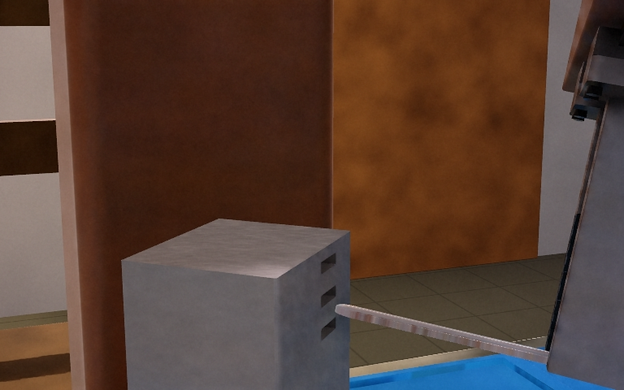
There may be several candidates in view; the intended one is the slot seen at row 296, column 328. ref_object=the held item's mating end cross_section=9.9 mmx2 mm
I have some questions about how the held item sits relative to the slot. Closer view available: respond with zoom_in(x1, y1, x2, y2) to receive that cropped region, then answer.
zoom_in(290, 220, 450, 380)
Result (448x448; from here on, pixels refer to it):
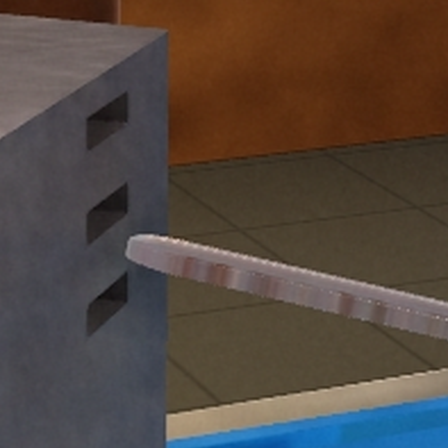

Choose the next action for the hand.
Swing the held item's rear end 6° up in the image and 9° towards the camera, pivoting on its leading end. Turn it 11° counterclockwise, as seen from its rear end. Move the held item 2.9 mm up in the image and 2.3 mm towards the camera. Then slide it straight in.

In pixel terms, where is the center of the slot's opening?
(108, 213)

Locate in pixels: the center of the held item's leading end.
(128, 245)

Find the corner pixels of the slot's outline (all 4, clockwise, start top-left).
(86, 212), (128, 180), (128, 213), (87, 246)

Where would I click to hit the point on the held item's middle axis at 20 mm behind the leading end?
(320, 290)

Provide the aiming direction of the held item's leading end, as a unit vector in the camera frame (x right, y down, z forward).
[-0.95, -0.19, 0.23]

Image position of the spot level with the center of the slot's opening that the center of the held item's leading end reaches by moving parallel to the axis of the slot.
(112, 242)

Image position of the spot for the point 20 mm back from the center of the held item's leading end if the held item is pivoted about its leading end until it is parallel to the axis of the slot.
(317, 269)

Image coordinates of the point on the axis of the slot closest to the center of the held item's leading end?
(124, 215)

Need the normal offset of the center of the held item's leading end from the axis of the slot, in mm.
3.8
